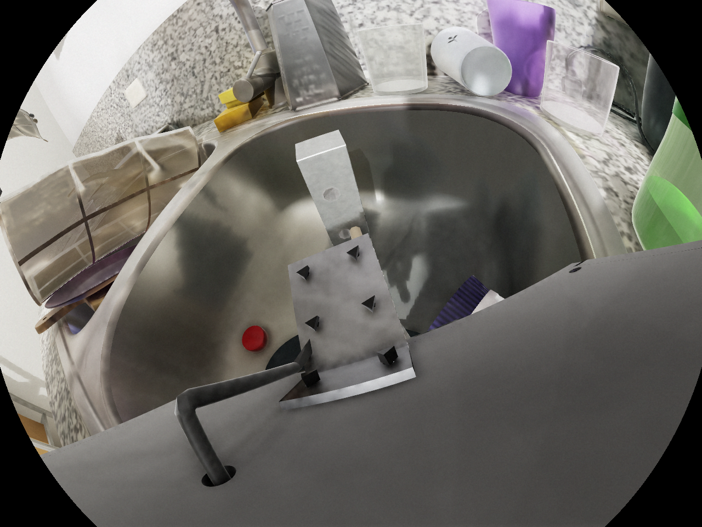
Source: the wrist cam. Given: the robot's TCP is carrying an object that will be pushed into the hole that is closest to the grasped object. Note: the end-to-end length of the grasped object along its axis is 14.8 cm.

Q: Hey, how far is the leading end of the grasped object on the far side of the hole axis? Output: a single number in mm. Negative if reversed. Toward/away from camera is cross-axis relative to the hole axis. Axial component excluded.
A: -9.4

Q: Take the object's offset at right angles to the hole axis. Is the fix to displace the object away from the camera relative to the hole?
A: Yes

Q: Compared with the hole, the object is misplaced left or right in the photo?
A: Right

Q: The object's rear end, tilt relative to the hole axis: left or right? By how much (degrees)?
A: Can't tell exactly from this view: probably between 18° left and 13° right. I'd look again from closer, or from another side.

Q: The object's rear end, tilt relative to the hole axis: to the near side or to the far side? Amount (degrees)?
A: Hard to tell from this view: probably between 11° to the near side and 20° to the far side. A closer look or another angle would help.

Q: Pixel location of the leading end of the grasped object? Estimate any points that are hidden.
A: (354, 230)

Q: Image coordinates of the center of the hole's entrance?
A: (345, 234)

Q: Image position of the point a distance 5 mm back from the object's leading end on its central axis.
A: (356, 234)

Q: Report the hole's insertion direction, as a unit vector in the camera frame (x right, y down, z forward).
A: [-0.20, -0.76, 0.62]

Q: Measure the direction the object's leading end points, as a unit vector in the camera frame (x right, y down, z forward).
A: [-0.20, -0.75, 0.63]

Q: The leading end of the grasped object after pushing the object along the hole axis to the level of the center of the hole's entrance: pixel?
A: (352, 224)

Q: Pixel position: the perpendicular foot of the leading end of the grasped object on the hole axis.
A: (347, 240)
